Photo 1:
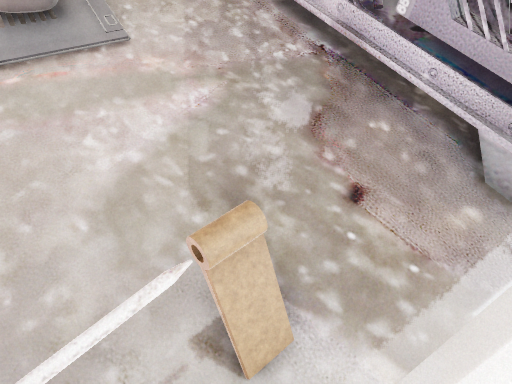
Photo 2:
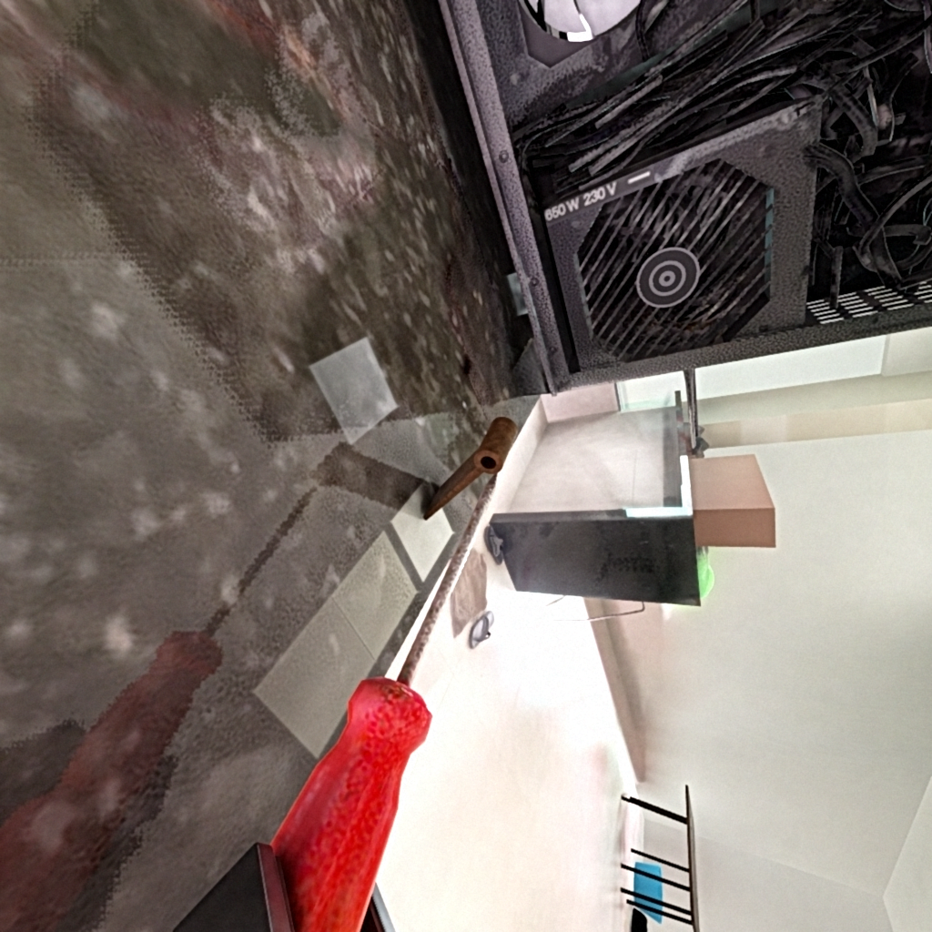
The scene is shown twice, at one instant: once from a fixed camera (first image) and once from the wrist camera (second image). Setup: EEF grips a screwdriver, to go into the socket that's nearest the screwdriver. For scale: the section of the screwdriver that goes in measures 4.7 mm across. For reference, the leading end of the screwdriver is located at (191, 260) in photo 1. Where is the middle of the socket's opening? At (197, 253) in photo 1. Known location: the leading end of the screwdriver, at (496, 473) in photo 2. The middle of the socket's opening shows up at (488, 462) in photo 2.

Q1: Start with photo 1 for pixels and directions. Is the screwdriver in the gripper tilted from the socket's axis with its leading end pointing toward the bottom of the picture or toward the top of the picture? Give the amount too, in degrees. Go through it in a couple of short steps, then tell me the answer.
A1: Leading end at (191, 260)
30 mm back along its center line: (111, 321)
If it were straight, that would be at (107, 314)
The difference has a component of 7.4 px toward the bottom of the picture
At about 3.4 px/mm, that's 7.4 / 3.4 = 2.2 mm
Its rear end leans asin(2.2 / 30) = 4° that way, so its leading end points toward the top of the picture
So: up, 4 degrees
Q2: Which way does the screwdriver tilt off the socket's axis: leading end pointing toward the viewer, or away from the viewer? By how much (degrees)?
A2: toward, 2 degrees
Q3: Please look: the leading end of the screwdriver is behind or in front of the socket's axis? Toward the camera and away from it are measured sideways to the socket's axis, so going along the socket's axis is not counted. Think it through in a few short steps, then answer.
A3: Photo 1: leading end at (191, 260), socket at (197, 253)
Photo 2: leading end at (496, 473), socket at (488, 462)
Let g be the gap along the axis, d the offset away from photo 1's camera, and s the offset downward in photo 1
s ≈ 0.9 mm
In photo 1 it looks 2.7 mm out along the axis: 0.96 g + 0.29 d = 2.7
In photo 2 it looks 5.2 mm across the axis (right is positive): -0.96 d + 0.26 s = 5.2
Solving: g = 4.4 mm, d = -5.2 mm
So: in front
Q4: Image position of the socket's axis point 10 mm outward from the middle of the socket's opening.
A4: (172, 269)
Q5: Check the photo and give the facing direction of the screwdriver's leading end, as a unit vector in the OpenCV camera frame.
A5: [0.72, -0.52, 0.45]
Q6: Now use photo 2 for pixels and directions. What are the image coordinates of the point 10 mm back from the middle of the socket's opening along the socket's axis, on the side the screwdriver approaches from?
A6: (481, 477)
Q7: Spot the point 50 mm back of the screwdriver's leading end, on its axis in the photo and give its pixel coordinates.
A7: (452, 572)
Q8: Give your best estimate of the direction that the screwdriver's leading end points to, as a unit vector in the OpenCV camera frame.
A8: [0.36, -0.68, 0.64]
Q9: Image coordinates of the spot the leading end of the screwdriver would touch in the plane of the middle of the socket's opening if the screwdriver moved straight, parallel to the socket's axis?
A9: (499, 466)
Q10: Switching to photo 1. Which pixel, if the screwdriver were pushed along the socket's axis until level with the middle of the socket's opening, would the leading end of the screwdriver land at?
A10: (202, 253)
